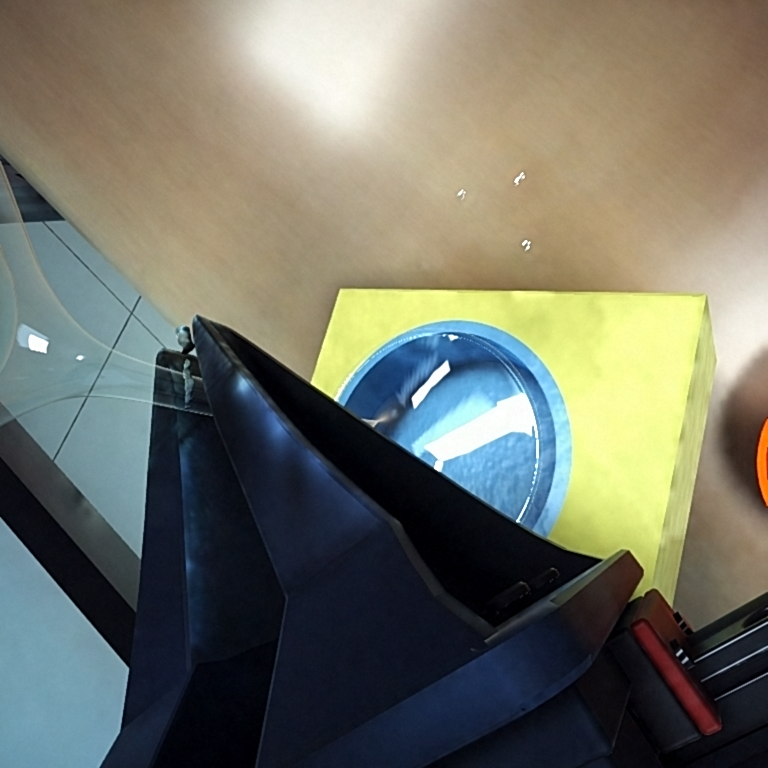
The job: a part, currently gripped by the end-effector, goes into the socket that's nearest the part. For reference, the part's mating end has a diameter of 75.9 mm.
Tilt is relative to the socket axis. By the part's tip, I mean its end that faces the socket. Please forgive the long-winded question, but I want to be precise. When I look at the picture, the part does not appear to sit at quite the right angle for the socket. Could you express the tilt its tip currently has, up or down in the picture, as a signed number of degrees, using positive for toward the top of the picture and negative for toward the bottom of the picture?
+4°
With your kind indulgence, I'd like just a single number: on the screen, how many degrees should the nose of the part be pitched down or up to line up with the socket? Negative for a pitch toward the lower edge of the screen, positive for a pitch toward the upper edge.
-4°
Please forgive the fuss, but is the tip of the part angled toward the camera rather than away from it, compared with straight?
No
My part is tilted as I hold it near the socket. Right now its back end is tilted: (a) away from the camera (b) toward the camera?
b
